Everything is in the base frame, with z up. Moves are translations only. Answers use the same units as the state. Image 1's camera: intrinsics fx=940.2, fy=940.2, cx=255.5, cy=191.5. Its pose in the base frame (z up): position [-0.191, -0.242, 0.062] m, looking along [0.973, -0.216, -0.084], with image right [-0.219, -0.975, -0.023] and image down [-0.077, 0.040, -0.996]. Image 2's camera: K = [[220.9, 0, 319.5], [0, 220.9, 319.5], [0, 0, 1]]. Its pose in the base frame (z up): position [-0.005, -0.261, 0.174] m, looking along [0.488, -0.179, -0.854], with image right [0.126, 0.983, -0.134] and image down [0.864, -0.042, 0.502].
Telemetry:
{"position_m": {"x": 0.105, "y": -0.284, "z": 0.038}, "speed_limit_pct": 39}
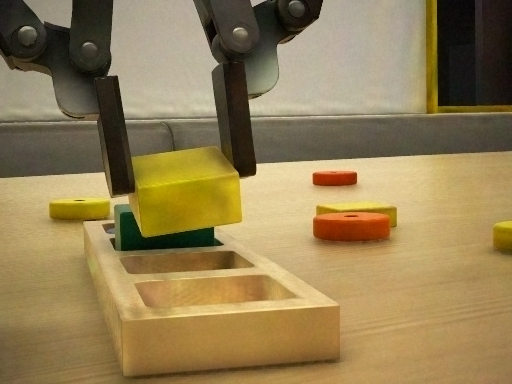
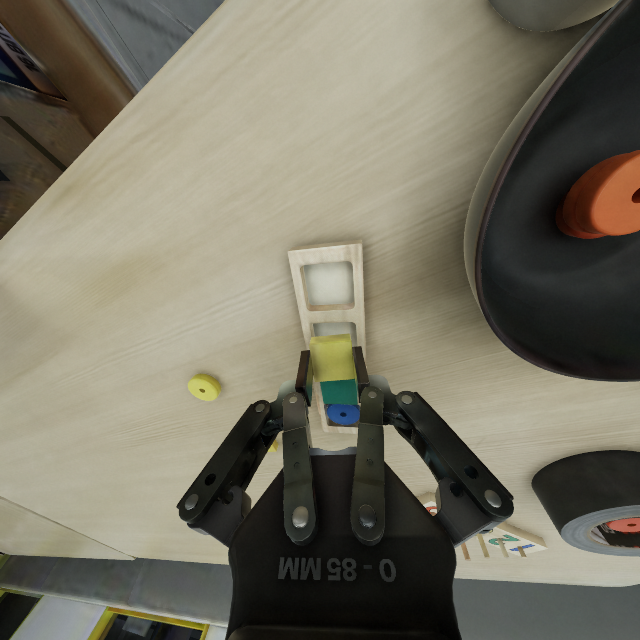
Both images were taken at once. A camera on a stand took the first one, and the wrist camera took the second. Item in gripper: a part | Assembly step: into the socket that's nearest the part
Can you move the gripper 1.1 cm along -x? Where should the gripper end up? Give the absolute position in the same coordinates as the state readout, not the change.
{"x": 0.094, "y": -0.284, "z": 0.038}
